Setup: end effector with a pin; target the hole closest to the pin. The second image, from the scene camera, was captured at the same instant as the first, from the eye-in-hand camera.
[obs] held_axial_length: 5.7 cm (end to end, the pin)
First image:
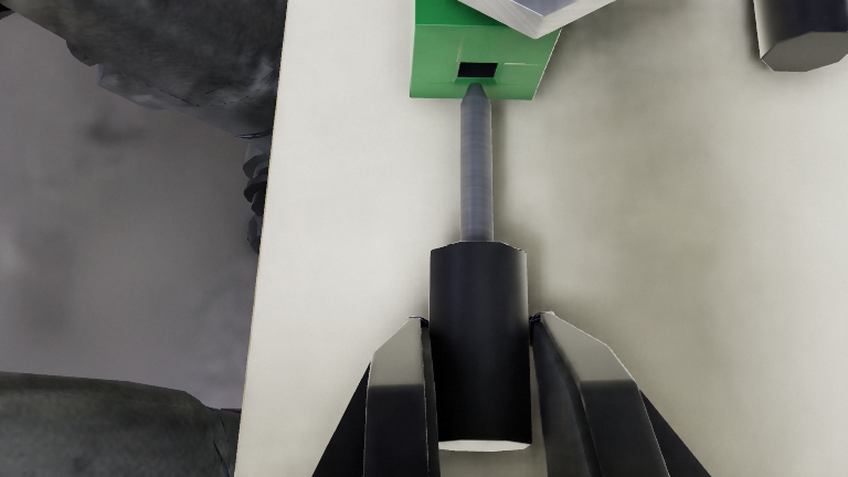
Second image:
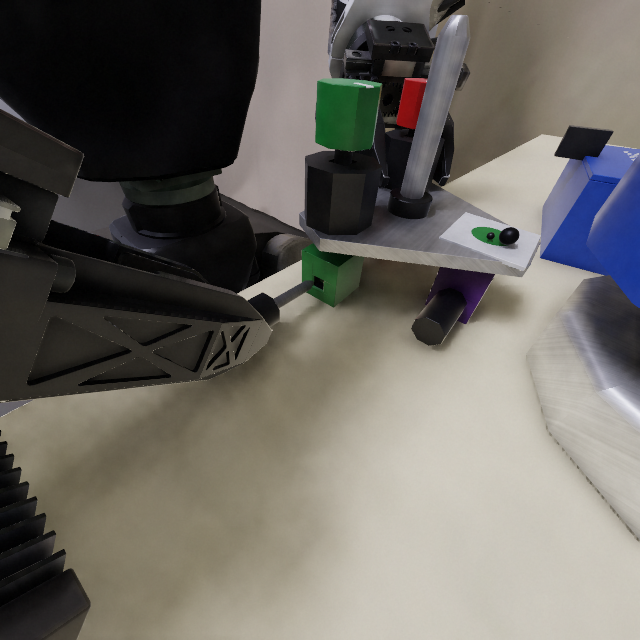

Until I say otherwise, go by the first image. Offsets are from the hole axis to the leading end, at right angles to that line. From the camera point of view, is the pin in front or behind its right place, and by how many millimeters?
In front, 2.5 mm
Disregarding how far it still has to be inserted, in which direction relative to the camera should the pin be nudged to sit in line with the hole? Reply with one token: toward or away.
away
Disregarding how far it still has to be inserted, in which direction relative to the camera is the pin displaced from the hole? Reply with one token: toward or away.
toward
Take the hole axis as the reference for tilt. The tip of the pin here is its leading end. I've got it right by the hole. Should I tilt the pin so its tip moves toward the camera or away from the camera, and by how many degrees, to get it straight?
Tip toward the camera, 4°
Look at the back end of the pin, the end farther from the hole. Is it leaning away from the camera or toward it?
Toward it
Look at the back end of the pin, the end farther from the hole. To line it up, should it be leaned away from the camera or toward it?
Away
